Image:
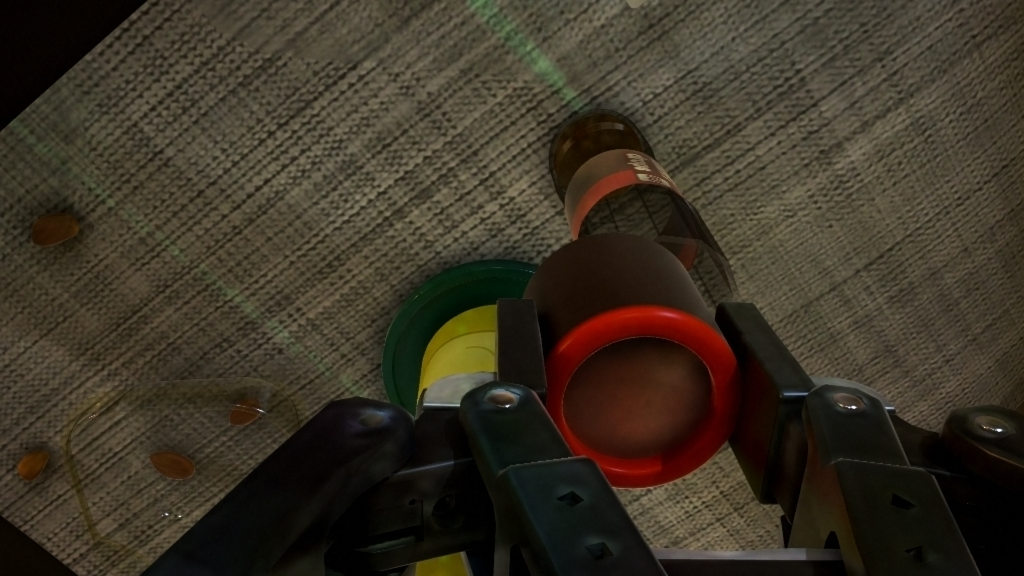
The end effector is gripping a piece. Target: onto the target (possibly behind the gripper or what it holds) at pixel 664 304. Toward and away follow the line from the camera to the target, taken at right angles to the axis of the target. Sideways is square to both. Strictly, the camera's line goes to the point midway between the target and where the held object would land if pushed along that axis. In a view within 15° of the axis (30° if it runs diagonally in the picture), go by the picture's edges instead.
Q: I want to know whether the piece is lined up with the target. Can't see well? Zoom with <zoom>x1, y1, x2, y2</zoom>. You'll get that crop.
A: <zoom>360, 20, 850, 510</zoom>
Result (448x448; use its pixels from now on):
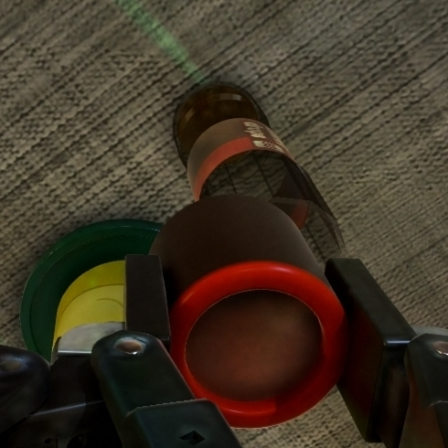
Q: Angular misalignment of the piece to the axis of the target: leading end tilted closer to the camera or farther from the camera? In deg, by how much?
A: 1° farther
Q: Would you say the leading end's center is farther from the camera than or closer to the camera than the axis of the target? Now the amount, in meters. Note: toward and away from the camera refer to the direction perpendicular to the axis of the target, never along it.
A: 0.005 m closer
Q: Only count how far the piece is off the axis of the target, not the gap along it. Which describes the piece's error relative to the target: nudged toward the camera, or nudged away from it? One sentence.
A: It's nudged toward the camera.
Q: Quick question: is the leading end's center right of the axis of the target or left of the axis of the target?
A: Left
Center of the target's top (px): (278, 259)
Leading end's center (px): (227, 269)
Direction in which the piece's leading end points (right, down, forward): [-0.02, -0.42, 0.91]
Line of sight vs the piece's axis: 28°
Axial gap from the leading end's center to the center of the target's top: 0.005 m
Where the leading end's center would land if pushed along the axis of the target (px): (224, 259)
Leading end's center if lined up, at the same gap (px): (282, 269)
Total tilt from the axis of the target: 1°
